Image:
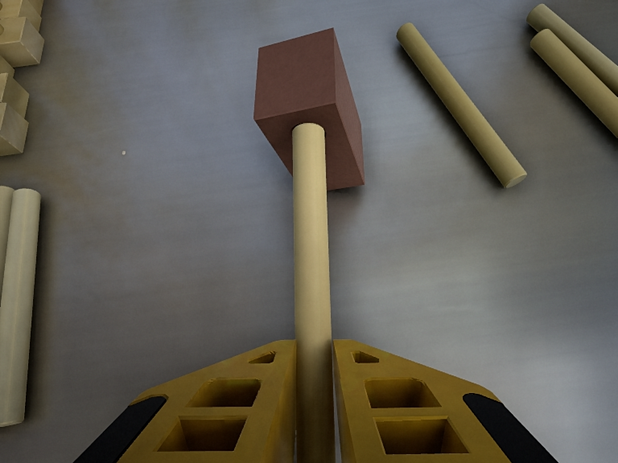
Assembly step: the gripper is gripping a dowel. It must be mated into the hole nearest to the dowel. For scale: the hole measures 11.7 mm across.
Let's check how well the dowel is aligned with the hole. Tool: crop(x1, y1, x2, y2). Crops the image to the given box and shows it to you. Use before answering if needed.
crop(180, 40, 390, 250)
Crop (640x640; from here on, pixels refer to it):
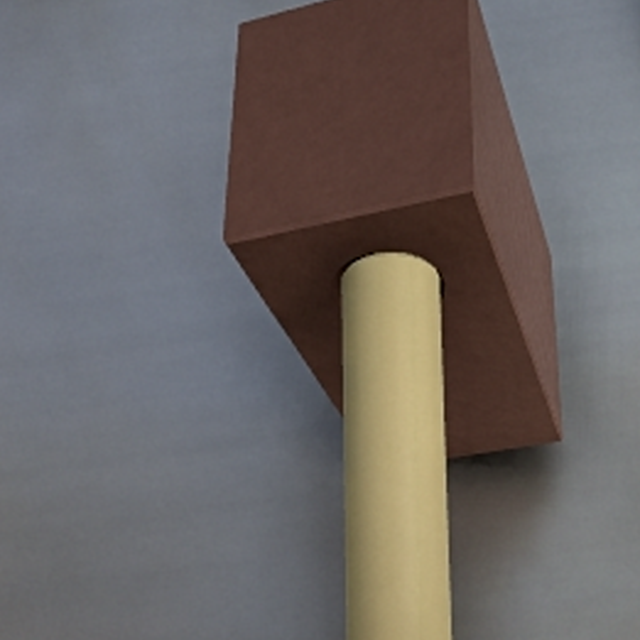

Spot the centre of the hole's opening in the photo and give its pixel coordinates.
[388, 289]

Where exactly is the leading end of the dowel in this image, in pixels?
[390, 274]

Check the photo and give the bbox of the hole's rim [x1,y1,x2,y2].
[331, 252, 444, 323]

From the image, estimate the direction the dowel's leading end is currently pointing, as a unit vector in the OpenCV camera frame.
[-0.02, -0.97, 0.23]

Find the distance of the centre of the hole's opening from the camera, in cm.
12.1 cm

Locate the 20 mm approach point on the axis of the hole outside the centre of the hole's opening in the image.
[387, 460]

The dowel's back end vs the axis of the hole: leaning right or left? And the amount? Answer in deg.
right, 1 degree

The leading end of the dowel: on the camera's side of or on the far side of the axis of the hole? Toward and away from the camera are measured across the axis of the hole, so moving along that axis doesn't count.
camera's side

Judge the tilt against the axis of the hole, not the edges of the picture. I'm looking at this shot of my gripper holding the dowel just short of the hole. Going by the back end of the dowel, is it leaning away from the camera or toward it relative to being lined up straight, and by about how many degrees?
Away from the camera, 10°
